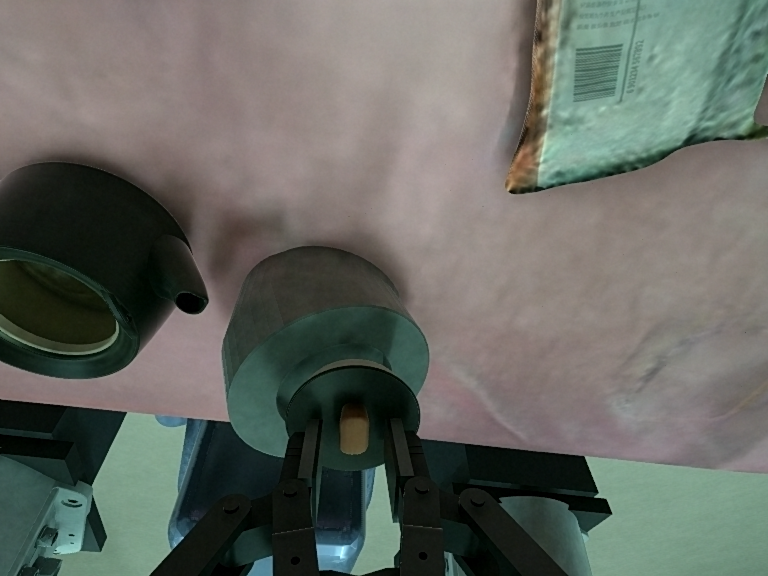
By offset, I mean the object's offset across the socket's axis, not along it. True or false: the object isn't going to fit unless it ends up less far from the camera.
False
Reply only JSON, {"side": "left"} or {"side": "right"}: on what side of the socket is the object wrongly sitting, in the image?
{"side": "right"}
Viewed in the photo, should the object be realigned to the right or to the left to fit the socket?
Left
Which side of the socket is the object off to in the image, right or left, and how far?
Right, 5.2 mm
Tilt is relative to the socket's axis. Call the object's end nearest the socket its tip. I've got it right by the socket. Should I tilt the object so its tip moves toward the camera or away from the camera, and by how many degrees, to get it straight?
Tip toward the camera, 13°
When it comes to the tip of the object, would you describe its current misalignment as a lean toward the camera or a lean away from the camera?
Away
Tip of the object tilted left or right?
Right
